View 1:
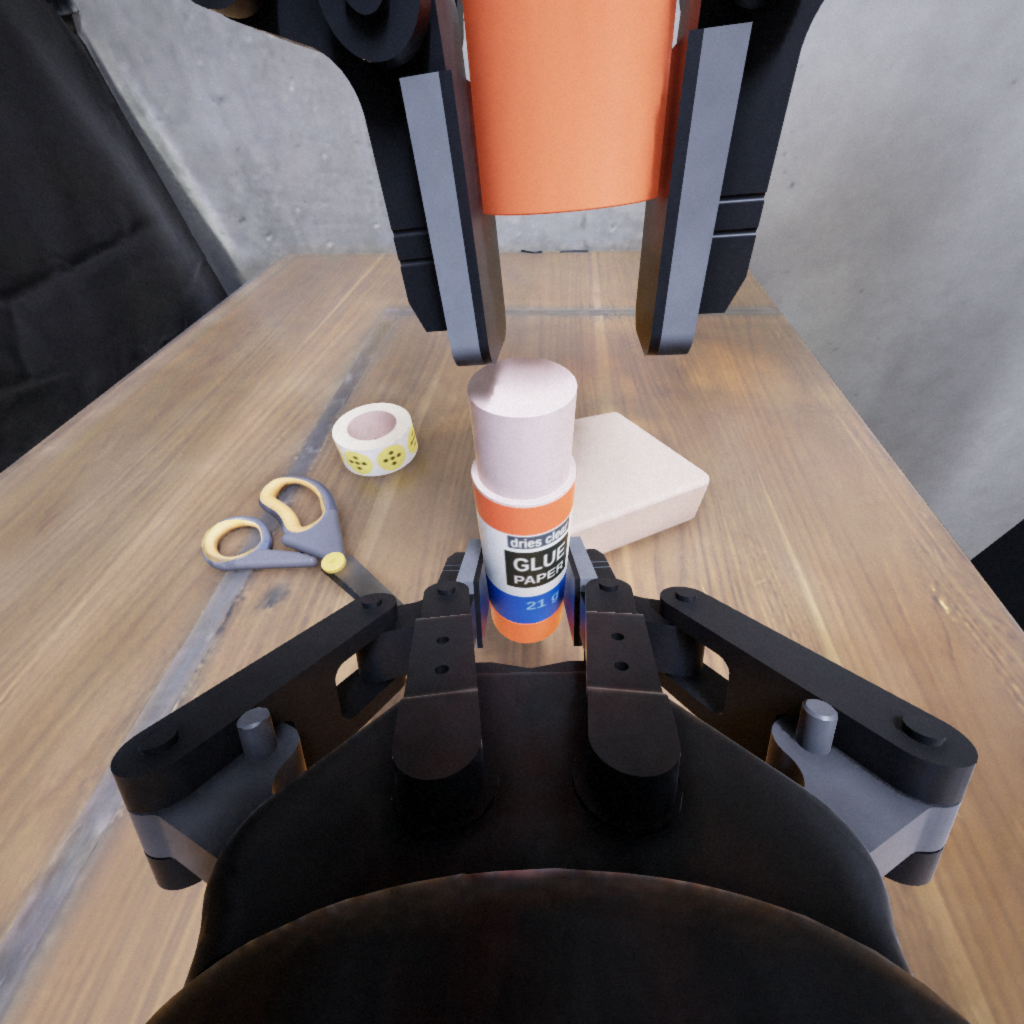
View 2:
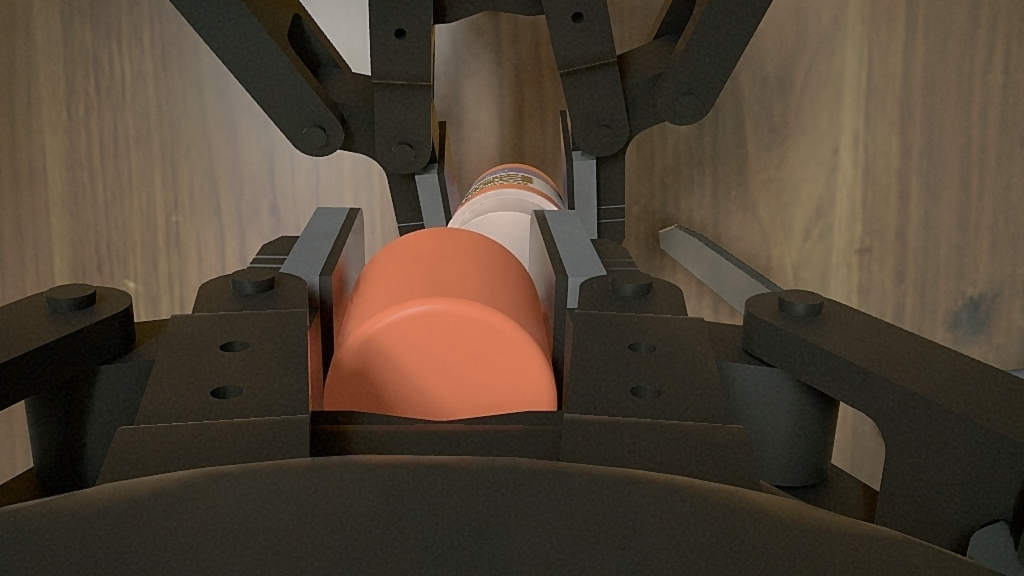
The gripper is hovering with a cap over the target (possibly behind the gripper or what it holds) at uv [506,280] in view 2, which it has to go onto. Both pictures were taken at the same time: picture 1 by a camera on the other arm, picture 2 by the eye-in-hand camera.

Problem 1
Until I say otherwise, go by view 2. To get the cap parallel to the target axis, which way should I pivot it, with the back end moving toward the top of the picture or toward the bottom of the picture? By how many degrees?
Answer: up, 9°

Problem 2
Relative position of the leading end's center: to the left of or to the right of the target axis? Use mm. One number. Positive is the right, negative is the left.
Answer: -7.9

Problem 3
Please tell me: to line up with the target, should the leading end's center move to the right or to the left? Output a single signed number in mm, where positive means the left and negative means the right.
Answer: -7.9

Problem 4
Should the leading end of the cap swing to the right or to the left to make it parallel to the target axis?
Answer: right

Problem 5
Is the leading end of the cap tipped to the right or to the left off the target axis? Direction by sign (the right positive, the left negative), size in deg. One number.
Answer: -4

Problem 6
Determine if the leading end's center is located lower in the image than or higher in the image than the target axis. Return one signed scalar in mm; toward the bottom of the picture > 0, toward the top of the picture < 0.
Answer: -0.3

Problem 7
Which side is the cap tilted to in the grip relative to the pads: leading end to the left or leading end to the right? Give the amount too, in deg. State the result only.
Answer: 0°
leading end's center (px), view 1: [568, 203]
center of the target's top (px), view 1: [521, 384]
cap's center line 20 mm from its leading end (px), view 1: [567, 14]
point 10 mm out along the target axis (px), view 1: [521, 339]
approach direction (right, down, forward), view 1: [0.04, 0.67, 0.74]
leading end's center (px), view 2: [445, 319]
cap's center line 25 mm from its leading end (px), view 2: [441, 397]
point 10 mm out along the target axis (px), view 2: [505, 291]
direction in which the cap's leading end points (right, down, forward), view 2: [-0.05, -0.33, 0.94]
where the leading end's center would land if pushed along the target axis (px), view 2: [460, 278]
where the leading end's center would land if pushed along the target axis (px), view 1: [558, 385]
